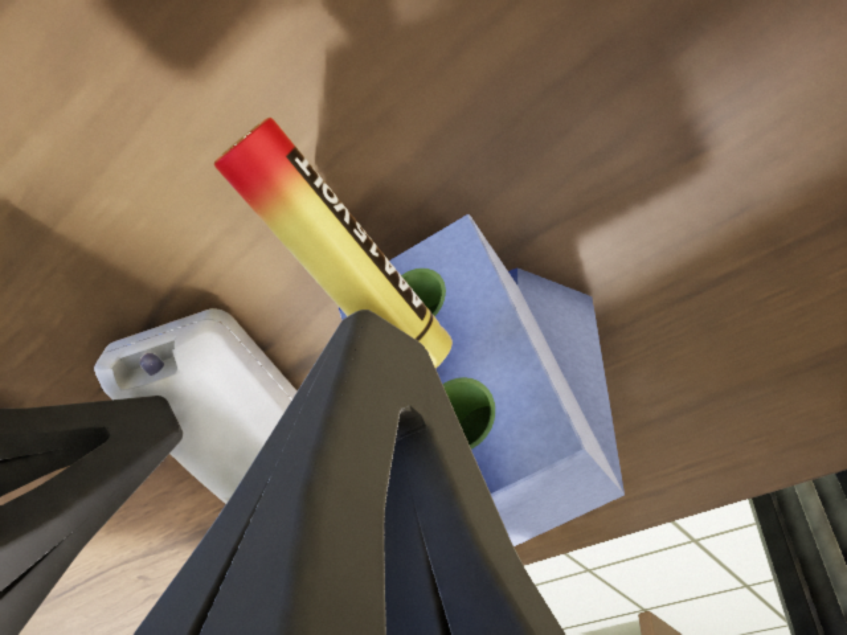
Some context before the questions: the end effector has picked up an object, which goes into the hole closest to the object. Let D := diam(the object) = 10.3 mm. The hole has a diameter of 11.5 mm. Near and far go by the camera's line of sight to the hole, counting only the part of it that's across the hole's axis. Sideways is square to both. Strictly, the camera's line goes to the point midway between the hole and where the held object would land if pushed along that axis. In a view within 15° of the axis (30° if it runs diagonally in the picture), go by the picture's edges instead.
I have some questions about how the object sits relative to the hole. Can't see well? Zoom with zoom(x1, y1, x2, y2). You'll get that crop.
zoom(220, 170, 580, 530)
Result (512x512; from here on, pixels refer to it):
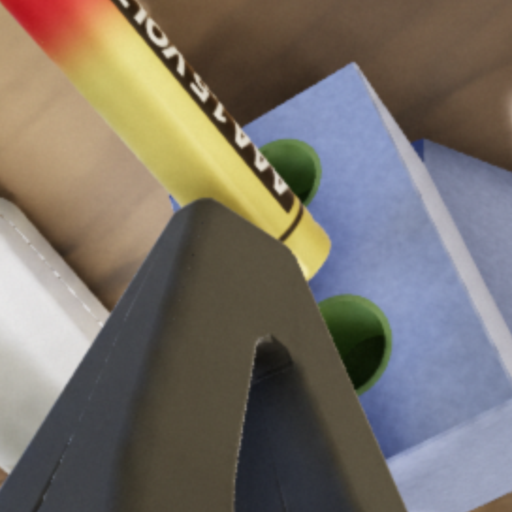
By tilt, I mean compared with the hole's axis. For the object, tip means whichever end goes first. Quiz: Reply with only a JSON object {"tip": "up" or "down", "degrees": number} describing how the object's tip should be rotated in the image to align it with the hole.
{"tip": "up", "degrees": 7.9}
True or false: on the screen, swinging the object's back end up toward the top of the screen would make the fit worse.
True
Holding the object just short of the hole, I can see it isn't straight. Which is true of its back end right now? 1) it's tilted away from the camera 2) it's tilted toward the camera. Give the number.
1
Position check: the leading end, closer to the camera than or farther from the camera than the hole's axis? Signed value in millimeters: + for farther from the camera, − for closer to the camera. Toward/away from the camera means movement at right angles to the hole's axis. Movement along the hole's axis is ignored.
+5.4
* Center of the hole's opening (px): [339, 347]
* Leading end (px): [299, 272]
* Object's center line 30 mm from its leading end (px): [127, 69]
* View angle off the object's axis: 63.7 deg
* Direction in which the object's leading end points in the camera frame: [0.59, 0.71, 0.39]
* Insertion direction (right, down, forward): [0.43, 0.43, 0.79]
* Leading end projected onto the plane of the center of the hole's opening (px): [329, 298]
